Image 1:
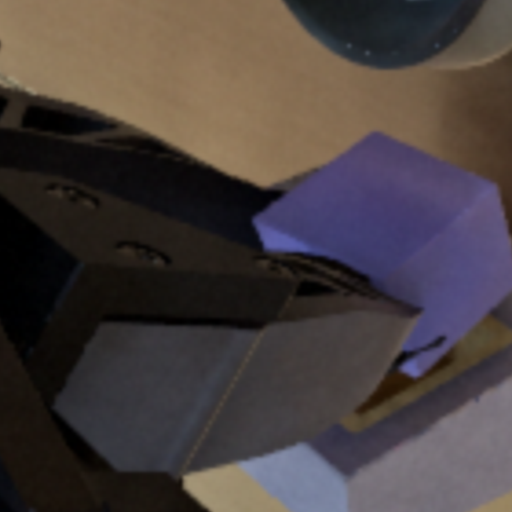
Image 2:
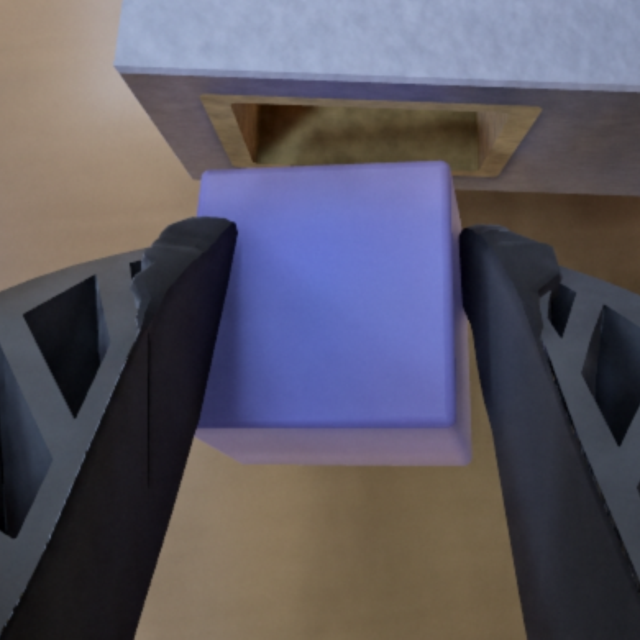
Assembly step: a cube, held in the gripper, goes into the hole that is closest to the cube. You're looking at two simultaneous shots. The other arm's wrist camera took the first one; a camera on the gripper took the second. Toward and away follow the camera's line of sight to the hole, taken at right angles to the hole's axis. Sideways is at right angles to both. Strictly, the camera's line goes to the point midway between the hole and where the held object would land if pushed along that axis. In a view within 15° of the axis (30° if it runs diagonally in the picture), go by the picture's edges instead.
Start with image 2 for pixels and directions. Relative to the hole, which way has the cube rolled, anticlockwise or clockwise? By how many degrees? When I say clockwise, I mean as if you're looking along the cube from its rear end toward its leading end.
9.9° anticlockwise
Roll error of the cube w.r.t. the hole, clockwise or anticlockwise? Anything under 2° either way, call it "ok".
Anticlockwise
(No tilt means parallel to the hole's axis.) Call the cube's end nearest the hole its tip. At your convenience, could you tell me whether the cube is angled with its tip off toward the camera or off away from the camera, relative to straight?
Away
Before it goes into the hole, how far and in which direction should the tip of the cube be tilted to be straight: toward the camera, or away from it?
10.6° toward the camera
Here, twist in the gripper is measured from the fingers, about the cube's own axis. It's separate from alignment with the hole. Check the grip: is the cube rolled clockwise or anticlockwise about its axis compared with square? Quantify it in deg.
9.9° anticlockwise
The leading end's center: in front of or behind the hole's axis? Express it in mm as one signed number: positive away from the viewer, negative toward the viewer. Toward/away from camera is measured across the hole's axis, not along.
5
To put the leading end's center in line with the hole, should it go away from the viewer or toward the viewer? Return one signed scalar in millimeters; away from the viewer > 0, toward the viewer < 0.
-5
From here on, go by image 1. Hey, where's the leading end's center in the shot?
x=412, y=300
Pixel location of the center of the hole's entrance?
x=379, y=333
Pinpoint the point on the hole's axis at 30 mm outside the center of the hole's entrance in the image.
x=369, y=216
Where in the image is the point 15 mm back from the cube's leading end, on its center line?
x=395, y=250
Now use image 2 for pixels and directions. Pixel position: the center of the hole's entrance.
x=367, y=141
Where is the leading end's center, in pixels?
x=342, y=206
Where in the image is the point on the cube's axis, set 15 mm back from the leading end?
x=338, y=324
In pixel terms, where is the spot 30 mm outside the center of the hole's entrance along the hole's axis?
x=359, y=396
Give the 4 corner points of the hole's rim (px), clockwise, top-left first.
x=229, y=102, x=511, y=112, x=477, y=171, x=253, y=163
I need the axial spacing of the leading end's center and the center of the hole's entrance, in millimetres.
7
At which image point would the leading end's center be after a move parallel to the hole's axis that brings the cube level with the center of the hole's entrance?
x=345, y=150
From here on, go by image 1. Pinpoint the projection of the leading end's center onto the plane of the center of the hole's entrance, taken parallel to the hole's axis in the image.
x=413, y=327
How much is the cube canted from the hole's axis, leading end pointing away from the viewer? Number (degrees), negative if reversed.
5.5
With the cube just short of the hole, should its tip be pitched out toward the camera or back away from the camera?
Out toward the camera
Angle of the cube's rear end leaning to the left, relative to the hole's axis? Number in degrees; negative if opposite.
9.1
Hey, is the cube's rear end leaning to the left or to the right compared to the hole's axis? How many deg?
9.1° left
